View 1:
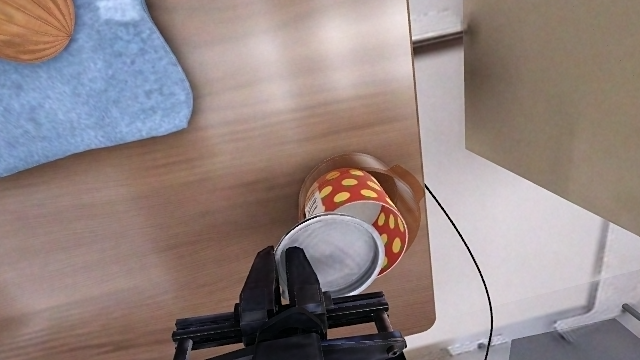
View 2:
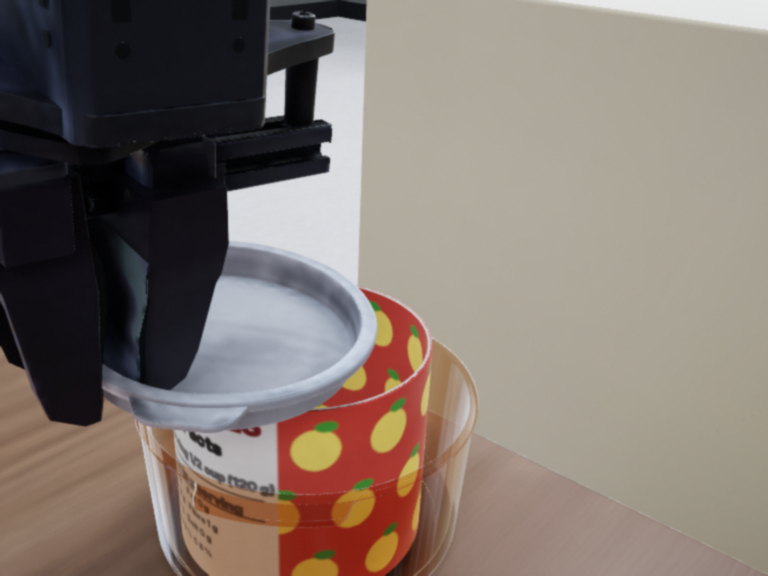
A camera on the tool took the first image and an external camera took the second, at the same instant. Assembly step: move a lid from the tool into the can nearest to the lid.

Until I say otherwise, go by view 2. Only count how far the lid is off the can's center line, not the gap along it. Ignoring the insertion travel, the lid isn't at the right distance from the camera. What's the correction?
Move it farther from the camera.

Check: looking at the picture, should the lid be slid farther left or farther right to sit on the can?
Farther right

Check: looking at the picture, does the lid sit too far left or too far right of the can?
Too far left

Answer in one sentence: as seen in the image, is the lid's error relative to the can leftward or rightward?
Its error is leftward.

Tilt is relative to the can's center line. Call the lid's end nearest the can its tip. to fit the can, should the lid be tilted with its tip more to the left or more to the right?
right

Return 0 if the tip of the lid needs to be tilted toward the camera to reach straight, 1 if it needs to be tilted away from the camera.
0
